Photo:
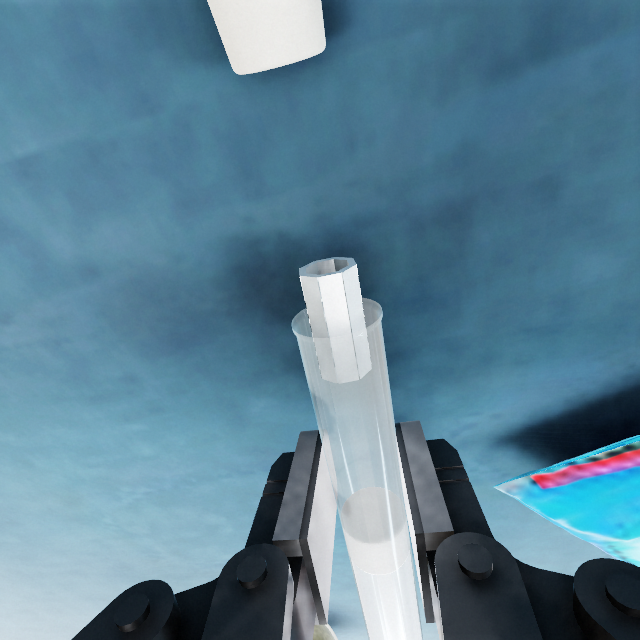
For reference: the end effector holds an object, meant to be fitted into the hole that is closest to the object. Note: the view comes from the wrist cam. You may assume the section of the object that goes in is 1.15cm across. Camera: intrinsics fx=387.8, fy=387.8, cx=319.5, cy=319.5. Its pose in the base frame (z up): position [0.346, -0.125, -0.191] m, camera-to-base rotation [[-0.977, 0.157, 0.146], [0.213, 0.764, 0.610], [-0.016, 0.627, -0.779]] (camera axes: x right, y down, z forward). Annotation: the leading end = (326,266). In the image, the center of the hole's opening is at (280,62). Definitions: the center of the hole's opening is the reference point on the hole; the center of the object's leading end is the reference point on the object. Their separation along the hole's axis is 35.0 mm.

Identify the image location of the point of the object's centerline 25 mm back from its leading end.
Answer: (346,370)
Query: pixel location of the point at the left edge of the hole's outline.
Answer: (239,73)
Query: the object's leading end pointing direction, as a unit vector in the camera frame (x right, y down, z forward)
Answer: [-0.18, -0.89, -0.41]
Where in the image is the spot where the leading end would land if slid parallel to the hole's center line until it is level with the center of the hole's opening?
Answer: (278,64)
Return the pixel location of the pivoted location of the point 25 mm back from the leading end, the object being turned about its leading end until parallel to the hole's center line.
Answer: (347,353)
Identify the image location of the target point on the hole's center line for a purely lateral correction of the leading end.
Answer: (326,257)
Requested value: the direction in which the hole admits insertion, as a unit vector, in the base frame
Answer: [0.00, -1.00, 0.00]
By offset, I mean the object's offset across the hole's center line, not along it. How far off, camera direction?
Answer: 4 mm too close to the camera.
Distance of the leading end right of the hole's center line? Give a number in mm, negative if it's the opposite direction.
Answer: 0
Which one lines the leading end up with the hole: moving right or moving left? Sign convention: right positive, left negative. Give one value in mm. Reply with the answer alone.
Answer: 0
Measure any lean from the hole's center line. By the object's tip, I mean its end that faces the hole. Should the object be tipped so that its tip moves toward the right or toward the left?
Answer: Its tip should move toward the left.
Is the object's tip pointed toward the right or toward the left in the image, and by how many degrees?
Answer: Toward the right, 3°
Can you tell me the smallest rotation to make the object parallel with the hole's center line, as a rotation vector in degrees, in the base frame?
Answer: [-14, 0, 1]
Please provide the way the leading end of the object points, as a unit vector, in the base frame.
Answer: [-0.02, -0.97, -0.23]
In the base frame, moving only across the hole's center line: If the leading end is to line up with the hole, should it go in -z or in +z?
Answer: -z
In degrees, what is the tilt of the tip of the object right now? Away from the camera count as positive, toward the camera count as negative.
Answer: +13°
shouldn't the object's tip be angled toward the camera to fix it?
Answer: yes
